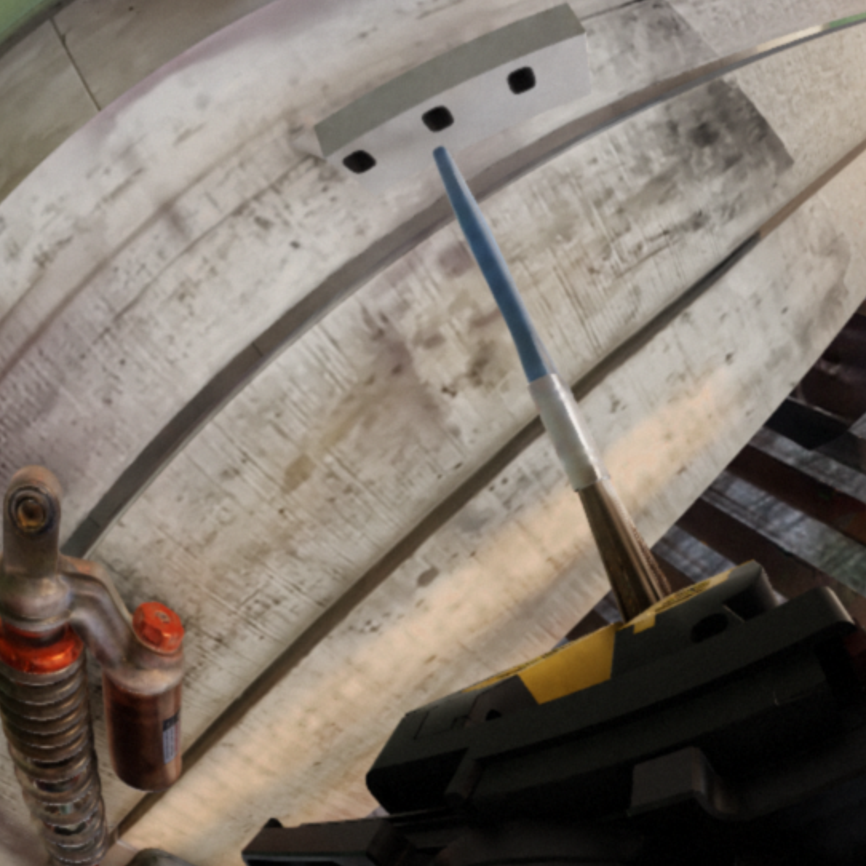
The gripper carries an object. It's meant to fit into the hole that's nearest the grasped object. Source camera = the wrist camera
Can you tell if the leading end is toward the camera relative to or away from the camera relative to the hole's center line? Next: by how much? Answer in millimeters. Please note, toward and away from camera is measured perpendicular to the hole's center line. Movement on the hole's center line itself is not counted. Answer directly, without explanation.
5.9 mm away

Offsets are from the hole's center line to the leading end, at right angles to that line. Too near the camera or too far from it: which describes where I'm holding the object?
Too far from it.

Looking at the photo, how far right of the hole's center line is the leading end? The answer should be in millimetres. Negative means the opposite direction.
-4.3

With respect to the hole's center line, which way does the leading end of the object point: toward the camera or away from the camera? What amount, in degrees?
12° away

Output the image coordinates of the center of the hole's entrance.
[438, 119]

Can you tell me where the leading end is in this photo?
[438, 148]

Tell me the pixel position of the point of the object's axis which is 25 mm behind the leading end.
[459, 194]

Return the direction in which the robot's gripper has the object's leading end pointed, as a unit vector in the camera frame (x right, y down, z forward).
[-0.41, -0.90, 0.11]

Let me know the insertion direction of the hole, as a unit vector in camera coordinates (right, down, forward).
[-0.40, -0.91, -0.09]
